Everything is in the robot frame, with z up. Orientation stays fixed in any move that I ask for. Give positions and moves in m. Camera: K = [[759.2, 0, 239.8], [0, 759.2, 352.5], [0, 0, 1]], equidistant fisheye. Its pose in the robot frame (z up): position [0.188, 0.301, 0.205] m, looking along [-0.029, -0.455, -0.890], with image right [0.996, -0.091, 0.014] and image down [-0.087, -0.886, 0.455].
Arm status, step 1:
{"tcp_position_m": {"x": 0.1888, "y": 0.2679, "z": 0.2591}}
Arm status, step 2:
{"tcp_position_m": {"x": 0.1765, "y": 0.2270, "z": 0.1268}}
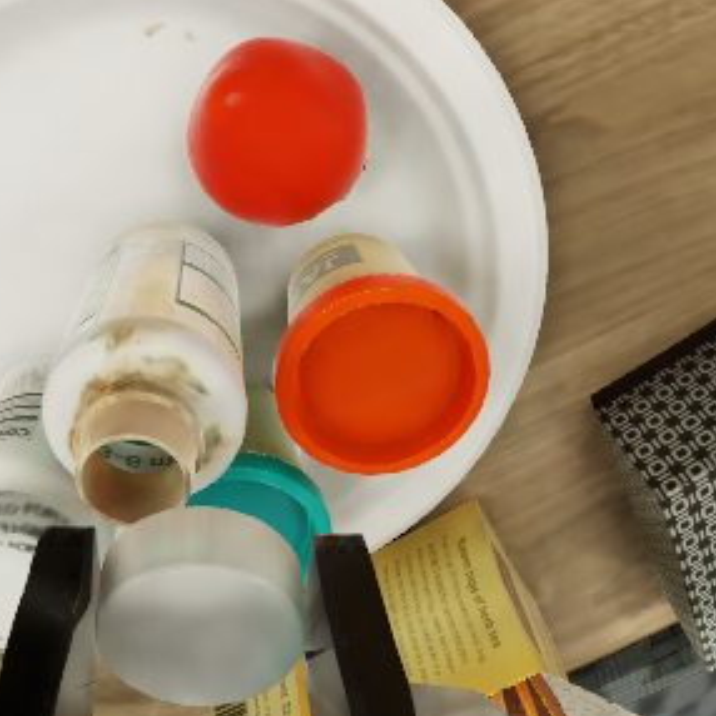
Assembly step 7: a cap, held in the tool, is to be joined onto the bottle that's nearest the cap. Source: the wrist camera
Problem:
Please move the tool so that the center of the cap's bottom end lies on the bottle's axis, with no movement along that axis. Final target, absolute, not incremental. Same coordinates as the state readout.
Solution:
{"x": 0.1620, "y": 0.2190, "z": 0.1268}
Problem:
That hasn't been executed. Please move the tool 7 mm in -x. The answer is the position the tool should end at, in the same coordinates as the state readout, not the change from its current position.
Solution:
{"x": 0.1695, "y": 0.2270, "z": 0.1268}
